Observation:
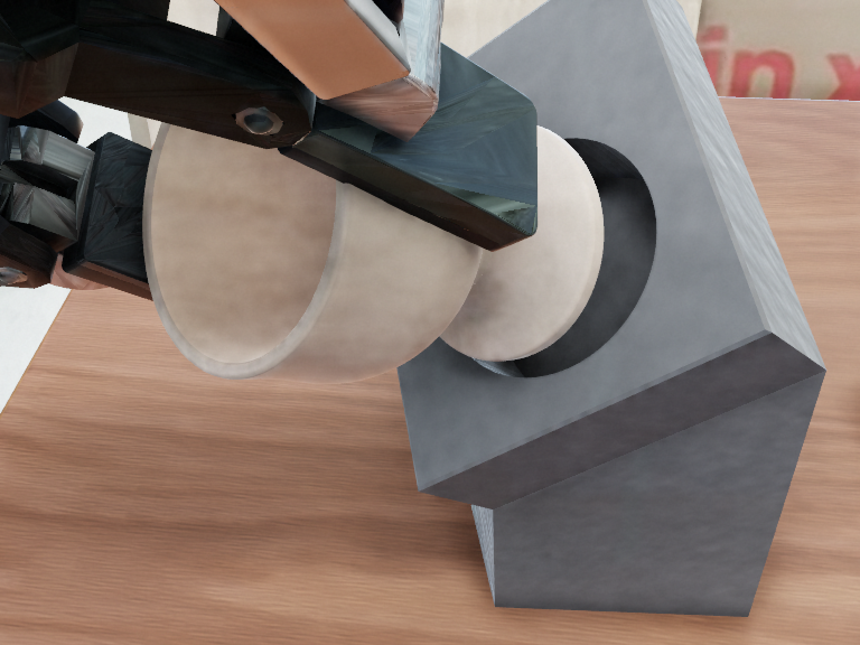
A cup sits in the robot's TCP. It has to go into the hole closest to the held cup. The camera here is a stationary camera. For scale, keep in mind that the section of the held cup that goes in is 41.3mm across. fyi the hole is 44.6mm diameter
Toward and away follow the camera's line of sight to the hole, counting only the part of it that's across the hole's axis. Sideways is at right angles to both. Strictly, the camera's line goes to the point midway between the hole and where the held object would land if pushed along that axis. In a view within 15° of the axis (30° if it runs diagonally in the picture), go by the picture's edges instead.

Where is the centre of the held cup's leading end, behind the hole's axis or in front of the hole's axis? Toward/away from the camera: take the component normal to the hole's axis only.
behind
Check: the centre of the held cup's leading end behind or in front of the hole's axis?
behind
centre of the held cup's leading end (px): [508, 242]
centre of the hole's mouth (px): [541, 255]
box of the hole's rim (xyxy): [442, 138, 656, 376]
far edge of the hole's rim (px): [463, 210]
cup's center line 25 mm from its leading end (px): [405, 229]
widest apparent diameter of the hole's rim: 254 px
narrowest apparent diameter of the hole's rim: 196 px
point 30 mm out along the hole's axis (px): [435, 193]
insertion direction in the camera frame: [0.63, 0.27, 0.73]
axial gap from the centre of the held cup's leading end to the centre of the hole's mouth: 7 mm
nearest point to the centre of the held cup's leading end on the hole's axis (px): [519, 242]
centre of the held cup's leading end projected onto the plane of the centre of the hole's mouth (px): [530, 255]
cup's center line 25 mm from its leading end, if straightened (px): [416, 189]
